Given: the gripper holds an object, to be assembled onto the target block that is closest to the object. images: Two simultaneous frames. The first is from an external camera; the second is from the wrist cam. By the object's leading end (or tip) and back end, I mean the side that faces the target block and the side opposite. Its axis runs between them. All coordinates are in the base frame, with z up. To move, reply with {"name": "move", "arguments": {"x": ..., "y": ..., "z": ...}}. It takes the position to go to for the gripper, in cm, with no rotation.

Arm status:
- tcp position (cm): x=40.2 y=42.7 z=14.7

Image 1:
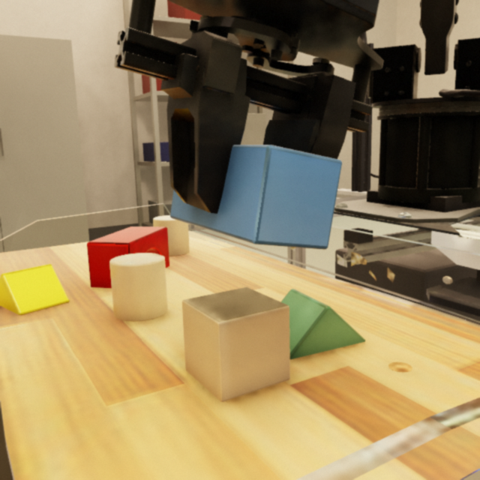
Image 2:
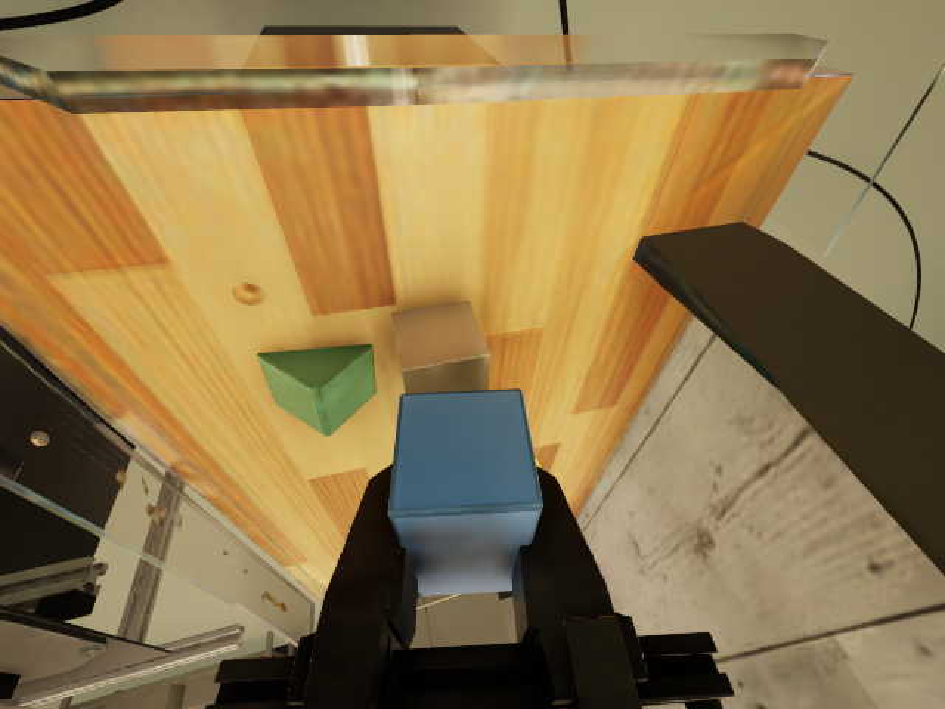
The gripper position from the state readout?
x=40.2 y=42.7 z=14.7
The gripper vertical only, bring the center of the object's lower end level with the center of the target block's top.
{"name": "move", "arguments": {"x": 40.2, "y": 42.7, "z": 12.0}}
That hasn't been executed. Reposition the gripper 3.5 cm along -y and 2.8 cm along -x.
{"name": "move", "arguments": {"x": 37.4, "y": 39.2, "z": 14.7}}
